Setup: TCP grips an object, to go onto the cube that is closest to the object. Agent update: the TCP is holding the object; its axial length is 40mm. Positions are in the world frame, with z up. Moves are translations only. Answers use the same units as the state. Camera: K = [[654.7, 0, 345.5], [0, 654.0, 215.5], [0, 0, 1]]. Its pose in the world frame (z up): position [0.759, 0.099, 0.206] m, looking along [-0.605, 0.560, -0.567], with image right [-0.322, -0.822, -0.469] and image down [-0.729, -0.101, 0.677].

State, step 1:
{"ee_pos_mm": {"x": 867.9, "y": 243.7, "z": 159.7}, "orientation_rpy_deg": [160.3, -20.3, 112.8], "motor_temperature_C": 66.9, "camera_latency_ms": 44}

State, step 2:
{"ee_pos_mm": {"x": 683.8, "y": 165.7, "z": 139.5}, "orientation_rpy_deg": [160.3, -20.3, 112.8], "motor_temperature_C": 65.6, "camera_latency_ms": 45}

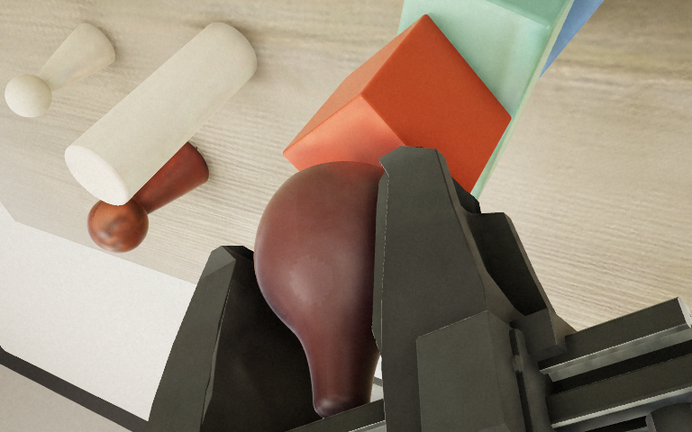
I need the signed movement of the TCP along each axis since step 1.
{"x": -184.1, "y": -78.0, "z": -20.2}
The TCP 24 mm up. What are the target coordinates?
{"x": 683.8, "y": 165.7, "z": 163.5}
